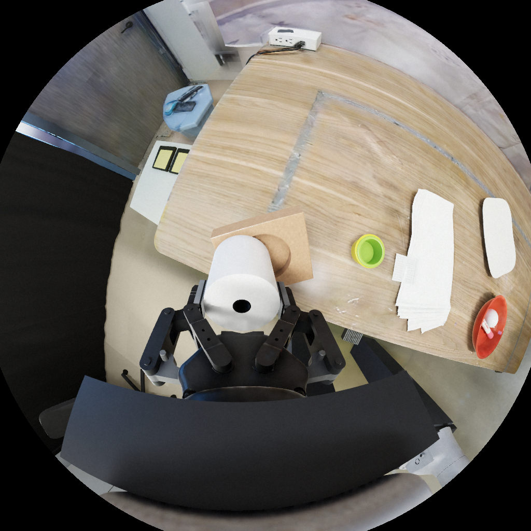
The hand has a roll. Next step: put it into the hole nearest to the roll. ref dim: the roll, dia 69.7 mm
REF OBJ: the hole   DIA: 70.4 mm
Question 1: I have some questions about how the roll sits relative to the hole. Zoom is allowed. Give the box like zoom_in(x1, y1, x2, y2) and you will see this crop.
zoom_in(190, 190, 370, 370)
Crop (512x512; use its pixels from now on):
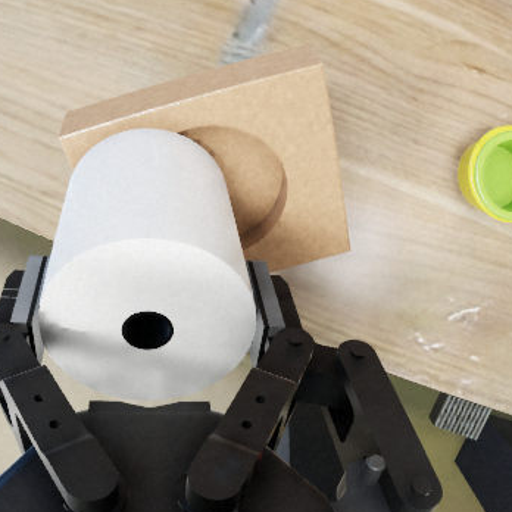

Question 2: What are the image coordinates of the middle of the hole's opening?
[210, 197]

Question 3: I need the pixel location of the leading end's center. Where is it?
[147, 202]

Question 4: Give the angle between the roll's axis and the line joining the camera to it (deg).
30

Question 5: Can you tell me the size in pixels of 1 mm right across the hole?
2.2

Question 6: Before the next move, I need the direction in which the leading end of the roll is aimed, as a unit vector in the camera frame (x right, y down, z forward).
[-0.10, -0.52, 0.85]

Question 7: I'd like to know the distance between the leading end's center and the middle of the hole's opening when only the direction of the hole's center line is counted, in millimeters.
4.9

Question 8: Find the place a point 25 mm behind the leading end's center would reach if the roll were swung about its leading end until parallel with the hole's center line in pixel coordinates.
[147, 237]

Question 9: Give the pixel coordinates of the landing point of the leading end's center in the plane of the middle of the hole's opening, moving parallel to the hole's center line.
[147, 196]

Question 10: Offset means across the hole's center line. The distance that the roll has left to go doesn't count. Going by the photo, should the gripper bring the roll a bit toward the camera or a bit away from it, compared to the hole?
A bit away from the camera, 3.3 mm.

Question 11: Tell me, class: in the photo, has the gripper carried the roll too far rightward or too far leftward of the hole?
It has carried it too far leftward.

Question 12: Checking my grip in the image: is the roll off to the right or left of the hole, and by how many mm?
Left, 27.7 mm

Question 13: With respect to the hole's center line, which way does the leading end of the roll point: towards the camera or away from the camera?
away

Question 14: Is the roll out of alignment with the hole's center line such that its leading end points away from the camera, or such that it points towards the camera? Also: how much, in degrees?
3° away
